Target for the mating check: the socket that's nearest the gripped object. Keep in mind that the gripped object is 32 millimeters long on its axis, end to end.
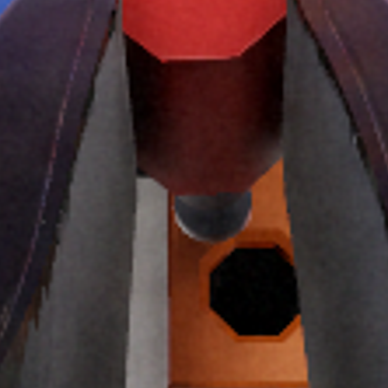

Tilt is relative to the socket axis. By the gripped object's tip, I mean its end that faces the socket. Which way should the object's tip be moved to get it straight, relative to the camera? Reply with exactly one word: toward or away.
away
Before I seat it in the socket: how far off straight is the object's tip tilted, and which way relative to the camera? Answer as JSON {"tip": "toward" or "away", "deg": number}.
{"tip": "toward", "deg": 8.2}
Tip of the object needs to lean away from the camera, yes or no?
Yes
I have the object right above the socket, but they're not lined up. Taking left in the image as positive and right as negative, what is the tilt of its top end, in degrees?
8.0°
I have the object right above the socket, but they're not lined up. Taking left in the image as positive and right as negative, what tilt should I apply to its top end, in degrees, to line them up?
-8.0°
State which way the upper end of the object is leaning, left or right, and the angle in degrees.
Left, 8.0 degrees
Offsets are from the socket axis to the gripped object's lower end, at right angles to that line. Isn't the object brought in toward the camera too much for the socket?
No
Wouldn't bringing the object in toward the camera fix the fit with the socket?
Yes
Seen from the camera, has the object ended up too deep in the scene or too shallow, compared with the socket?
Too deep
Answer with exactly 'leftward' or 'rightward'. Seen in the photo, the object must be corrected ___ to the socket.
rightward
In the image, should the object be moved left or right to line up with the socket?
Right
